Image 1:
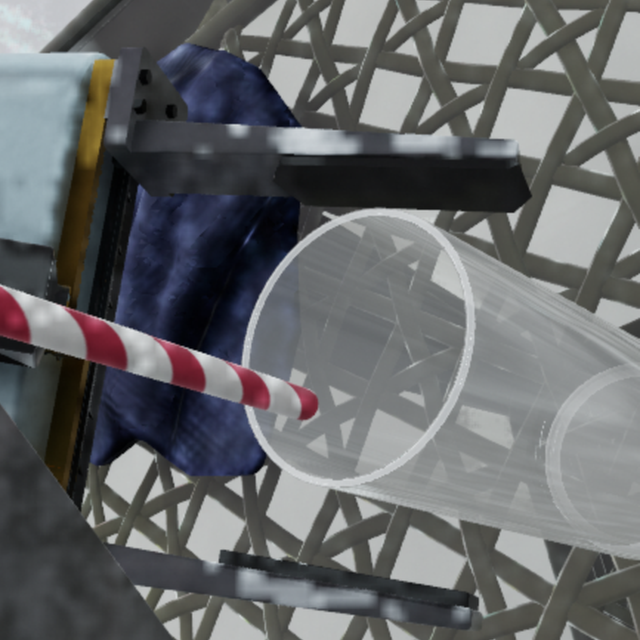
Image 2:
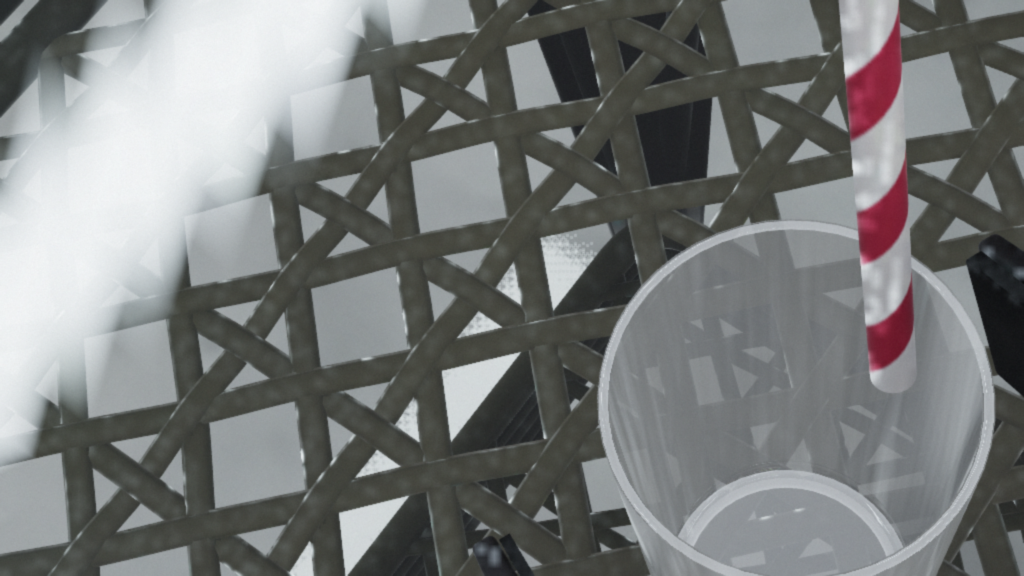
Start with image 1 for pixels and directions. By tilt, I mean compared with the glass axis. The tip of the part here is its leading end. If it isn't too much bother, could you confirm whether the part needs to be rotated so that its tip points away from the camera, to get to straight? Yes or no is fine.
No
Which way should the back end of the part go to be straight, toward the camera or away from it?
Away from the camera, by 17°.
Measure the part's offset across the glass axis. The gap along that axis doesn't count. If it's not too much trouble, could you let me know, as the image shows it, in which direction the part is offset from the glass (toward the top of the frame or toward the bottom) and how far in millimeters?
Toward the bottom of the frame, 14 mm
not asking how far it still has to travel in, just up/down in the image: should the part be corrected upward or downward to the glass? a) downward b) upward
b
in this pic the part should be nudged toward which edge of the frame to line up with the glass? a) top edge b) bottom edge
a
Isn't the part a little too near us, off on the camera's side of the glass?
No
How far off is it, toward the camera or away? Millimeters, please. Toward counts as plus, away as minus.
-2 mm
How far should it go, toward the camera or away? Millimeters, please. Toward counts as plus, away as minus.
+2 mm
